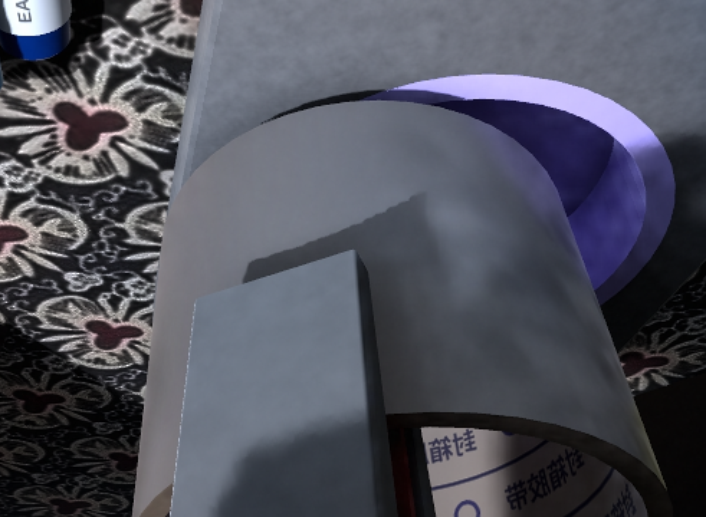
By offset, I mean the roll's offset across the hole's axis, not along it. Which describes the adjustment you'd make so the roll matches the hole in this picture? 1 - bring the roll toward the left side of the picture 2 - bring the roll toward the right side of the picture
2

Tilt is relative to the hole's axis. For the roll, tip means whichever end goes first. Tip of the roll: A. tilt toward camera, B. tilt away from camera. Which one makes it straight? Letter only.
A

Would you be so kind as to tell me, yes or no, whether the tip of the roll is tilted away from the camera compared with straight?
Yes

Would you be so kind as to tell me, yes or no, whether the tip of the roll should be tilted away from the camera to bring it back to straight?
No

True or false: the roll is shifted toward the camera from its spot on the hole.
True
